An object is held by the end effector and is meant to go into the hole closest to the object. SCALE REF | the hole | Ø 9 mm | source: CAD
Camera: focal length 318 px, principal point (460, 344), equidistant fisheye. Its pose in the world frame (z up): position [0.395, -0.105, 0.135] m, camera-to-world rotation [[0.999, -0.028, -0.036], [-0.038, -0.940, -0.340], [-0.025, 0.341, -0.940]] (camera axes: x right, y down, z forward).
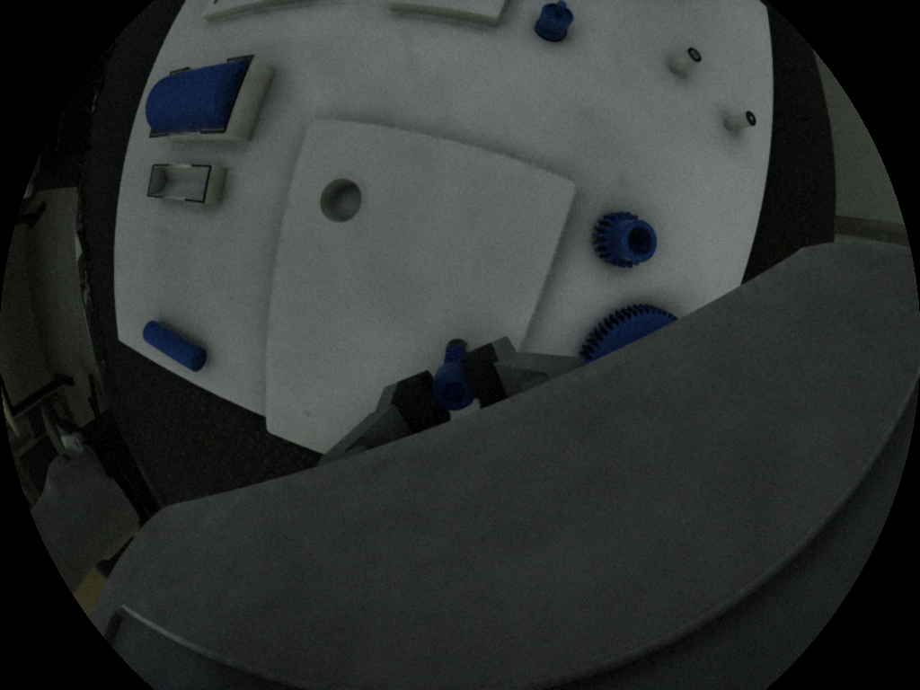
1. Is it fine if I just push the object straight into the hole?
Not yet. Move the object 0.9 mm farther from the camera. Then guide it straight in.
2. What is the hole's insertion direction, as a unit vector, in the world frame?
[0.00, 0.00, -1.00]
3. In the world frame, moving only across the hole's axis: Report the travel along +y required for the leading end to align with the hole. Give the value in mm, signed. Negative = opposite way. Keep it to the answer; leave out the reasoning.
-0.9
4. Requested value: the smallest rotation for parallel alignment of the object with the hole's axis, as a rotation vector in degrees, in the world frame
[-1, 0, 0]
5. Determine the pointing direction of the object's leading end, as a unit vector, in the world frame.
[-0.01, 0.02, -1.00]
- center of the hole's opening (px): (457, 349)
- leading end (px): (456, 354)
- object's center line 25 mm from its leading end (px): (454, 387)
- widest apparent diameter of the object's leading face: 23 px
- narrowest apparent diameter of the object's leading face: 20 px
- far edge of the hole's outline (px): (456, 360)
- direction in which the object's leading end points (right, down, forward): [0.02, -0.36, 0.93]
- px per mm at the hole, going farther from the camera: 2.4
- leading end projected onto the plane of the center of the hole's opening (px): (457, 347)
